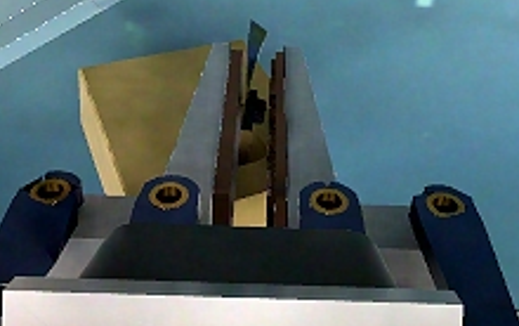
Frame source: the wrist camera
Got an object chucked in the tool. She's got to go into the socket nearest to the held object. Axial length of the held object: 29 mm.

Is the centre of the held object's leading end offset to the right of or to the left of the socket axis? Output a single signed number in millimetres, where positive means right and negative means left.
2

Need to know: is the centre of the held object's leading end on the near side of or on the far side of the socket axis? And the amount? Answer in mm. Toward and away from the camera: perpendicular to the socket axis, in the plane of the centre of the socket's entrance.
1 mm to the near side
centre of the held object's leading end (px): (251, 122)
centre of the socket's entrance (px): (242, 145)
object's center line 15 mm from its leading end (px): (259, 74)
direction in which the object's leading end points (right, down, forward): [-0.15, 0.84, 0.52]
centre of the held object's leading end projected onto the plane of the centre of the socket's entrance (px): (247, 148)
